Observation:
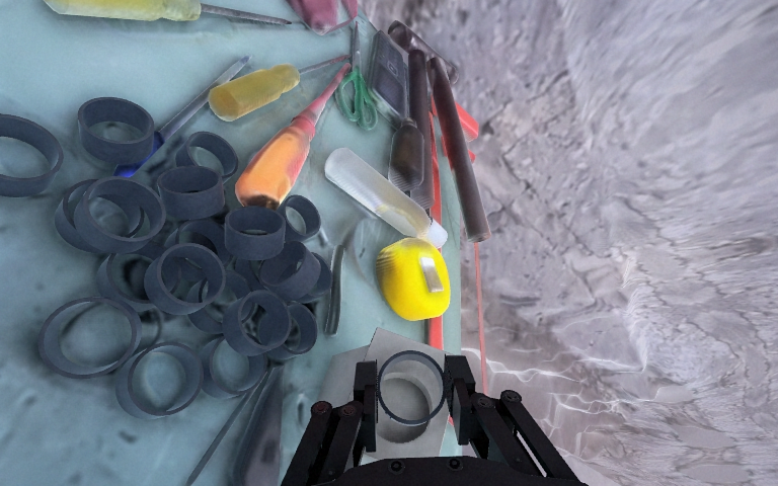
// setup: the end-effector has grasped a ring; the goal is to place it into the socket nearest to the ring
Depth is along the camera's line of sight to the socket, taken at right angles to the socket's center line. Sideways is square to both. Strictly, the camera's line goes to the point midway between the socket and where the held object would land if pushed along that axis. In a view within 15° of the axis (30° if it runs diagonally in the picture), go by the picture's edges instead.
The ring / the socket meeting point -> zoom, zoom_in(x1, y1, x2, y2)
zoom_in(330, 320, 470, 460)
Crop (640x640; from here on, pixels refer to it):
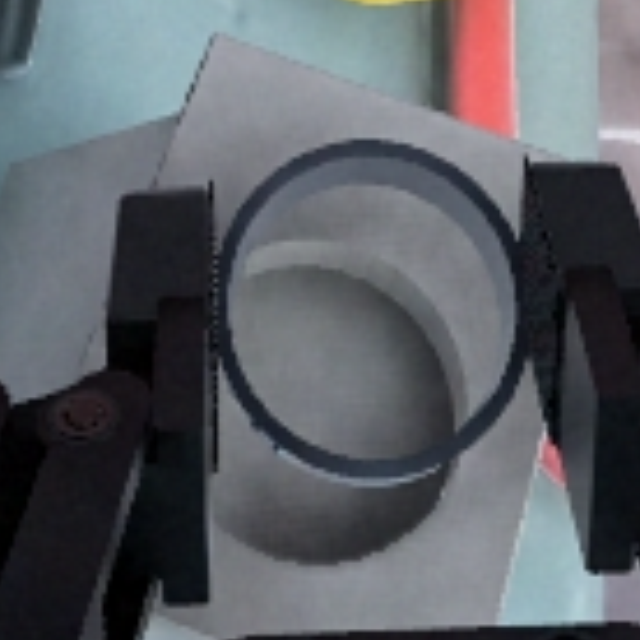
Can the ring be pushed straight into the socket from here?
No. Swing the ring's rear end 11 degrees to the far side, pivoting on its leading end. Move the ring 2.5 mm left and 4.4 mm to the near side. Then slide it straight in.
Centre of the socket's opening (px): (313, 393)
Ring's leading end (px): (365, 321)
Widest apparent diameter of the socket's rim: 327 px
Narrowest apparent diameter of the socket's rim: 306 px
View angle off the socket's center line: 16 degrees
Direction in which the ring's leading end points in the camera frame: [0.01, 0.45, 0.89]
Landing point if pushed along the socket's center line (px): (350, 362)
